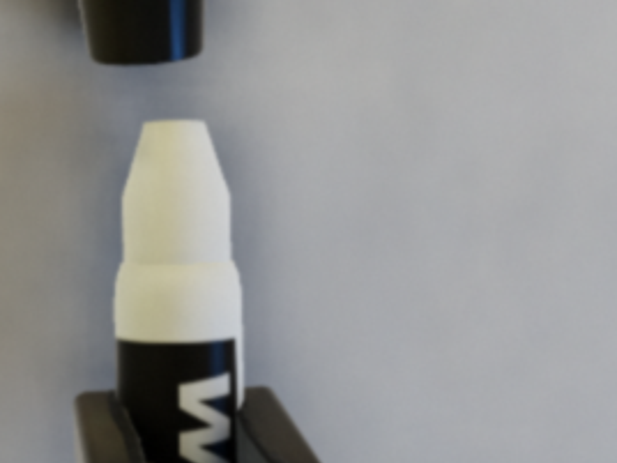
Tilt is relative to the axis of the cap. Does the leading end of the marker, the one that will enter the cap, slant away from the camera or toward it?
away

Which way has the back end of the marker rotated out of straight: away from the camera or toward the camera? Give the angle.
Toward the camera, 17°

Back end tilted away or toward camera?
toward

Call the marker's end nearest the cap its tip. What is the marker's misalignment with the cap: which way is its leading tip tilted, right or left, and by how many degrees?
Right, 3 degrees

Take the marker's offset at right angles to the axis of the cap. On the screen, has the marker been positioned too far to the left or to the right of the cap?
It has been positioned too far to the right.
